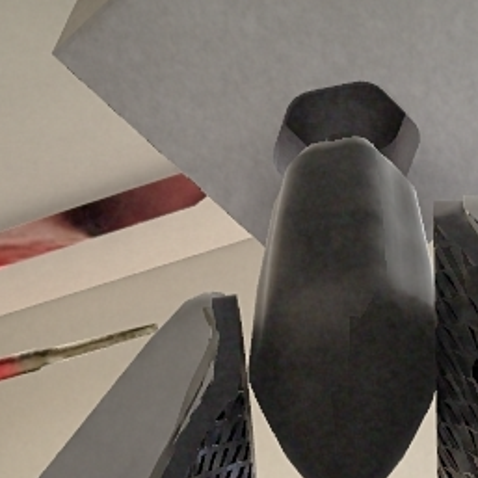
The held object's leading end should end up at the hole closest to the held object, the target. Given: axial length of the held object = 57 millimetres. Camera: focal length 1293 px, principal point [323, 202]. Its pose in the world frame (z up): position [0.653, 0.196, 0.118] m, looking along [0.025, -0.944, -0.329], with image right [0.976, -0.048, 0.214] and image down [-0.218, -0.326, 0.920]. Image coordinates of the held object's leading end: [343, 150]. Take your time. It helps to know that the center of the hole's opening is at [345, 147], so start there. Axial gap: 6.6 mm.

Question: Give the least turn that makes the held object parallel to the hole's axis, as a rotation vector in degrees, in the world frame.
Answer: [-5, 0, -1]
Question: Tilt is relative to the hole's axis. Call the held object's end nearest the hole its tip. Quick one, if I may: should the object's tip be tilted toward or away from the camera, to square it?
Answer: Away
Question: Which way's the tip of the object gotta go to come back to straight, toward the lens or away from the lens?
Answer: Away
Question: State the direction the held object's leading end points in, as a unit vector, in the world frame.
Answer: [0.15, -0.59, -0.79]
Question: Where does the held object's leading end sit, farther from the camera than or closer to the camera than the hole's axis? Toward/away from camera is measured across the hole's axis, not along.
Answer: closer
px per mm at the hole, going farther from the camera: 6.9
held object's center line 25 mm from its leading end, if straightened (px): [345, 255]
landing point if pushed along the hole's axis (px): [343, 126]
